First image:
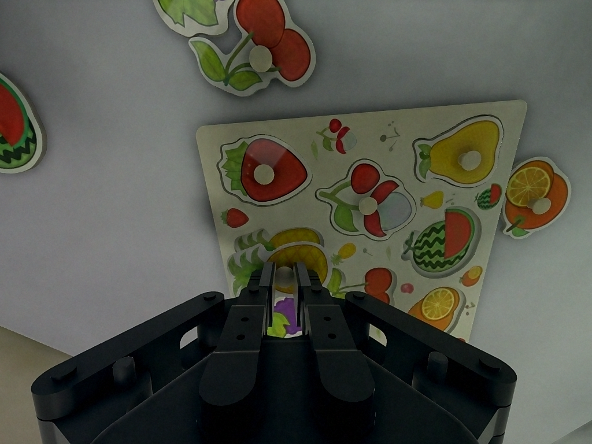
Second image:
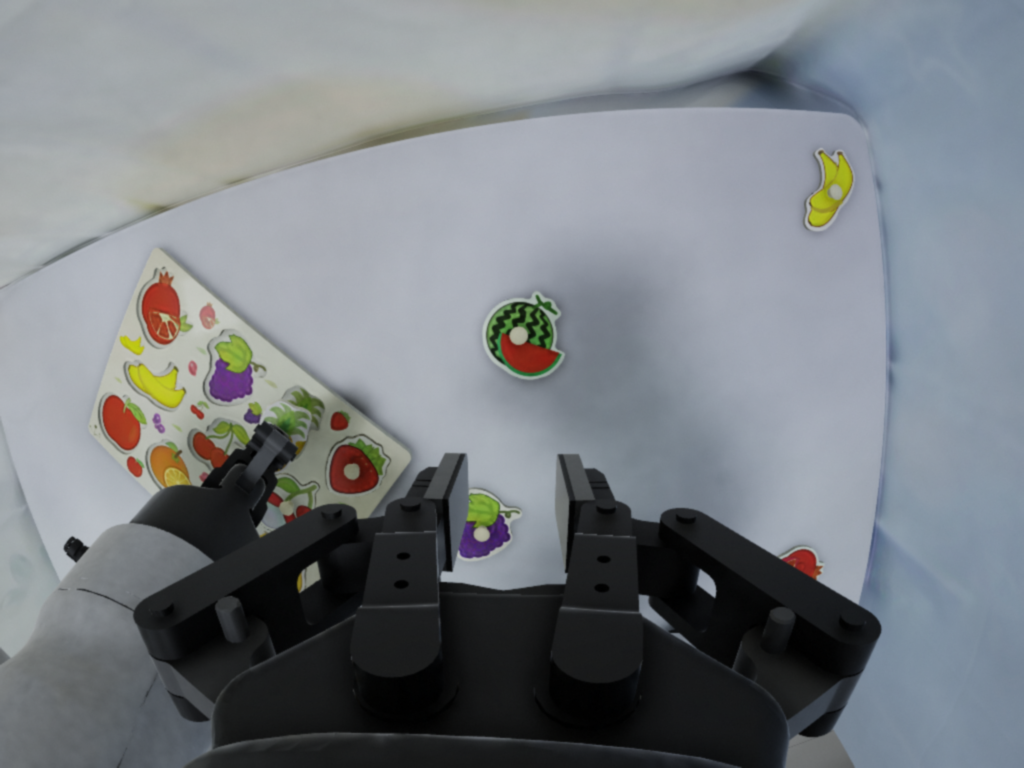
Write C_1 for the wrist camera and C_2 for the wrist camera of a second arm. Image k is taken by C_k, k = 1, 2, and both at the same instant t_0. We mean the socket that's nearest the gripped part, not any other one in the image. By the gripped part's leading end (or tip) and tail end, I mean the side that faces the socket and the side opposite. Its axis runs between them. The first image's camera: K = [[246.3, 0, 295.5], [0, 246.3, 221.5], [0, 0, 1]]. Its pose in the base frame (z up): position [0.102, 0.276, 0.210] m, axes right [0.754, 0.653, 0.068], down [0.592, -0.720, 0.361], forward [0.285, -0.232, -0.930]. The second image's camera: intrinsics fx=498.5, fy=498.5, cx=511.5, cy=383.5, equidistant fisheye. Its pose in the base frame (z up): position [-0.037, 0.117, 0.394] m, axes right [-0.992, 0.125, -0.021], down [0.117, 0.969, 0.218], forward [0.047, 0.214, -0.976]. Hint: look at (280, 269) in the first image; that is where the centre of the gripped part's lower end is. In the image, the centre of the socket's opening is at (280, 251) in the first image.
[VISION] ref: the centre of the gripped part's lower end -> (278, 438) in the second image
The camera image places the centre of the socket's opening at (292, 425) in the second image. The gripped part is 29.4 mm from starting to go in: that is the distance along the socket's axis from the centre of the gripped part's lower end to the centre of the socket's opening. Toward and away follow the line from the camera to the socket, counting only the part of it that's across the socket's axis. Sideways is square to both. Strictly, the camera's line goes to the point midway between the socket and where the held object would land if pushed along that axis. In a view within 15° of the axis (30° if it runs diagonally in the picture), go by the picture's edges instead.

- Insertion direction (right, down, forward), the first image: [-0.07, -0.36, 0.93]
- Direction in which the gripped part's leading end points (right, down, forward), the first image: [-0.06, 0.03, 1.00]
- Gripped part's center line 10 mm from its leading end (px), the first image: (280, 272)
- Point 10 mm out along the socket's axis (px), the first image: (280, 258)
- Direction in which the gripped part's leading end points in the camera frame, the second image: [-0.28, -0.45, 0.85]
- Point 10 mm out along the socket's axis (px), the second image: (286, 429)
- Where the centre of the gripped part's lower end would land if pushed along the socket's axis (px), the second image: (294, 426)

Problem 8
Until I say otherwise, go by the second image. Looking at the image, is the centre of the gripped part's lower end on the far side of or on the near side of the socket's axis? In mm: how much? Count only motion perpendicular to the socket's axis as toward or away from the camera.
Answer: Near side, 0.8 mm

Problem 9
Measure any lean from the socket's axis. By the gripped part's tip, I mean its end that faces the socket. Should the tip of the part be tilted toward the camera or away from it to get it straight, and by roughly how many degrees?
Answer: Toward the camera, 7°

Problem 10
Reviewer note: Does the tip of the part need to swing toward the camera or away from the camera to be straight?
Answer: The tip needs to swing 7° toward the camera.
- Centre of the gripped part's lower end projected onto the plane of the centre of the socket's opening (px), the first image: (280, 249)

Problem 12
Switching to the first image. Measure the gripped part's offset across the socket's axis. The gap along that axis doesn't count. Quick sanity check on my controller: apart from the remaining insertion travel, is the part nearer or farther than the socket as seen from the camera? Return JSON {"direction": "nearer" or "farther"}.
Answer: {"direction": "nearer"}

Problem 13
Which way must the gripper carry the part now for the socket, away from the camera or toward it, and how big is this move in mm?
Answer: Away from the camera, 2.0 mm.
